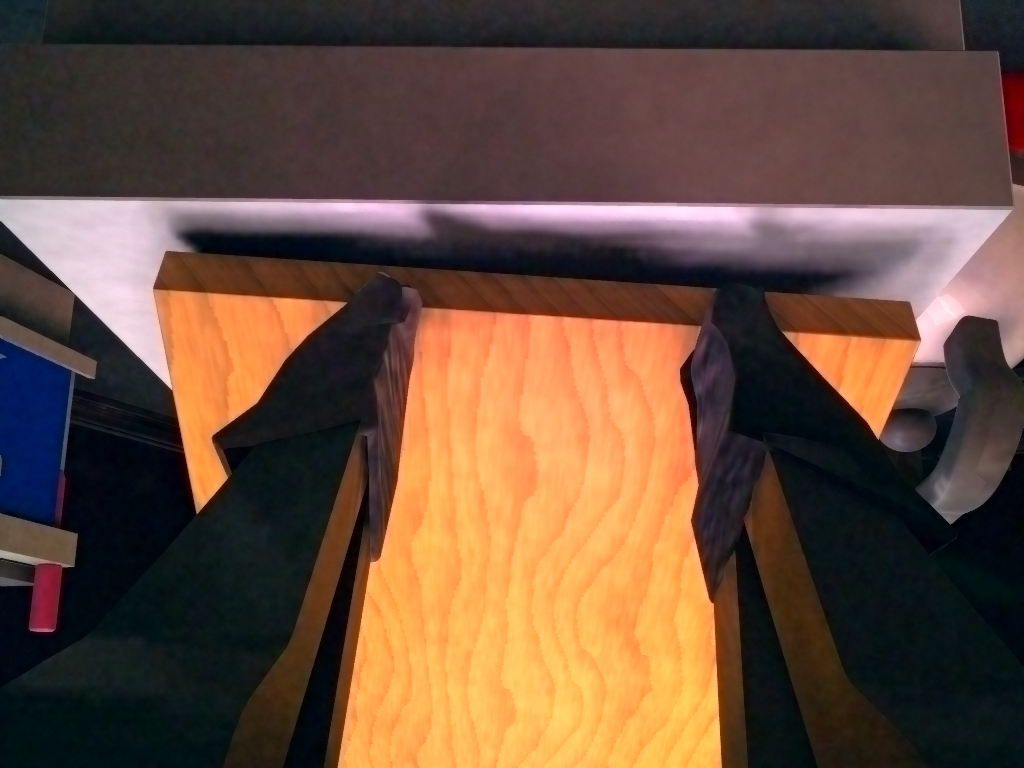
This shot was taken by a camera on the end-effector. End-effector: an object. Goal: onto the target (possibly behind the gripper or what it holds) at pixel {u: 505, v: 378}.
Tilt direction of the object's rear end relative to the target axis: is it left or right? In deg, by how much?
1° left

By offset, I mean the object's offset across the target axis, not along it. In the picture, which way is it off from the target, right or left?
right

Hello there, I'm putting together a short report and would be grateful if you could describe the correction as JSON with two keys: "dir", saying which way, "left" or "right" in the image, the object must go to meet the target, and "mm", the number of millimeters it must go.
{"dir": "left", "mm": 1.1}

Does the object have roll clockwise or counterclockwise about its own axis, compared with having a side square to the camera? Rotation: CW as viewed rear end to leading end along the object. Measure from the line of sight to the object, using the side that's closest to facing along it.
clockwise

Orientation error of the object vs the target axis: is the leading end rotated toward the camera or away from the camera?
away

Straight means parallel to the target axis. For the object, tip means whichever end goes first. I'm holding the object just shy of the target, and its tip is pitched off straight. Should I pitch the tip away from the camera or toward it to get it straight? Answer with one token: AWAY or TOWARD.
TOWARD

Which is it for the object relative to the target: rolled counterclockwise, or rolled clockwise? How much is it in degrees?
4° clockwise

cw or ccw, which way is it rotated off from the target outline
cw

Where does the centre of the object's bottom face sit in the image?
(508, 571)

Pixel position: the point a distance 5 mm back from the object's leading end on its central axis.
(507, 598)

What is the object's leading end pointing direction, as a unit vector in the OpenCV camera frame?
[0.03, -0.72, 0.69]

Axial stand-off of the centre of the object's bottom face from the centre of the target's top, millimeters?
31.4 mm

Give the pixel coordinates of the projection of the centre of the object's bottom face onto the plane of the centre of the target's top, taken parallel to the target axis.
(512, 379)
